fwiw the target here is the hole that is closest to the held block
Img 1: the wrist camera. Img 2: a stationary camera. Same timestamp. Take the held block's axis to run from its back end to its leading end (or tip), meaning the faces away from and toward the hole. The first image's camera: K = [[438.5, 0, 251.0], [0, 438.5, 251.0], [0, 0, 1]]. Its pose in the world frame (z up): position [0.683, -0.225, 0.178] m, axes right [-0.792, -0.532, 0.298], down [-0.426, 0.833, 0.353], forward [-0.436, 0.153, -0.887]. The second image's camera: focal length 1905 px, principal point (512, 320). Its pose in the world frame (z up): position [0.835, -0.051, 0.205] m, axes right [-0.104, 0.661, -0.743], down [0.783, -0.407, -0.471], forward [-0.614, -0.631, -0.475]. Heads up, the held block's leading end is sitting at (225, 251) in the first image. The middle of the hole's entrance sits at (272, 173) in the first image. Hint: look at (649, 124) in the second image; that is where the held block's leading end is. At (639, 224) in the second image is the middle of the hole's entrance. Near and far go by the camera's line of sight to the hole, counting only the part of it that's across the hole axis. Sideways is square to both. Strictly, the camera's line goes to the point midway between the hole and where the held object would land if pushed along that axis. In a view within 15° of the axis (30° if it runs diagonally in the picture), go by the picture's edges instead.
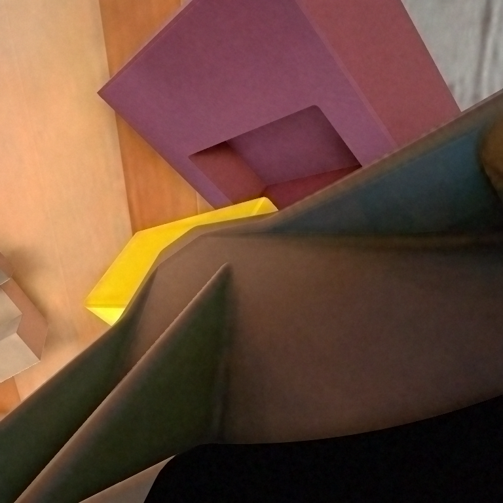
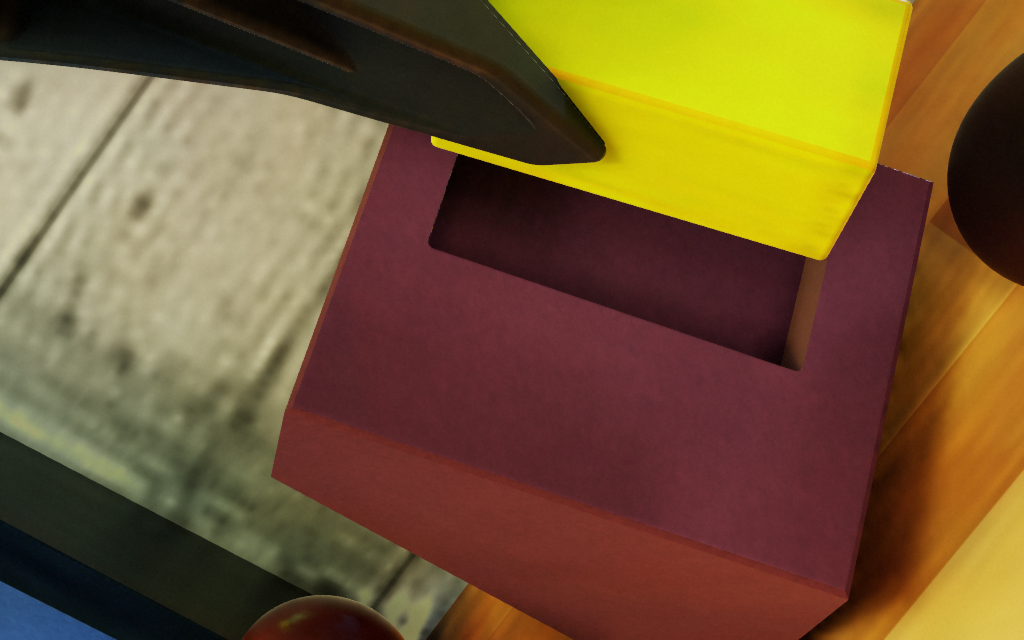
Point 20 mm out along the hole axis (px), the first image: (241, 222)
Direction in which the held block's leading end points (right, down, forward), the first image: [0.44, -0.77, 0.47]
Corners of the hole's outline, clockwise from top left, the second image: (482, 80), (840, 203), (801, 373), (426, 245)
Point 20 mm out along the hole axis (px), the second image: (670, 166)
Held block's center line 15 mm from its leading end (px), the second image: (666, 71)
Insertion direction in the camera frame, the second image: [-0.18, 0.40, 0.90]
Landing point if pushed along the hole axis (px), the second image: (599, 225)
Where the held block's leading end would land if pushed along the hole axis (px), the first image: (280, 164)

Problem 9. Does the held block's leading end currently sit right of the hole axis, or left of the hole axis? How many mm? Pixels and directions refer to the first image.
0.4 mm right

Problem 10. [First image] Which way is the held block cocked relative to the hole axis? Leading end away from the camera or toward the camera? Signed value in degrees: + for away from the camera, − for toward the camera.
5

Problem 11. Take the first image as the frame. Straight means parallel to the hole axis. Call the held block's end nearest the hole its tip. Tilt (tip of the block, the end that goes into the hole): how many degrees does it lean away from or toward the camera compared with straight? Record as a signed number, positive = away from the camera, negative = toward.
5°

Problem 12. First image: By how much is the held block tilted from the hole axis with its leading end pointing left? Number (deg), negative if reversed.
1

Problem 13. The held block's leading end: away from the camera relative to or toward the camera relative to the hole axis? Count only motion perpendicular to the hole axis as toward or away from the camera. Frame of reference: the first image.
Toward

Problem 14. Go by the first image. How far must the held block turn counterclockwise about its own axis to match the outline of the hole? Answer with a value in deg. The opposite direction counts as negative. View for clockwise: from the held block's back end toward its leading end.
0

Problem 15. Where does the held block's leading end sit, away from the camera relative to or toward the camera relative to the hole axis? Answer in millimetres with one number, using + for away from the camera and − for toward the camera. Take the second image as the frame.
-3.7

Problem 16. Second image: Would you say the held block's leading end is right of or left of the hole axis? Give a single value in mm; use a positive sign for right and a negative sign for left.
-5.7

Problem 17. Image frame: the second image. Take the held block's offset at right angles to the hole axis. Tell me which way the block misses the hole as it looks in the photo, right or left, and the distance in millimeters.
Left, 5.7 millimeters
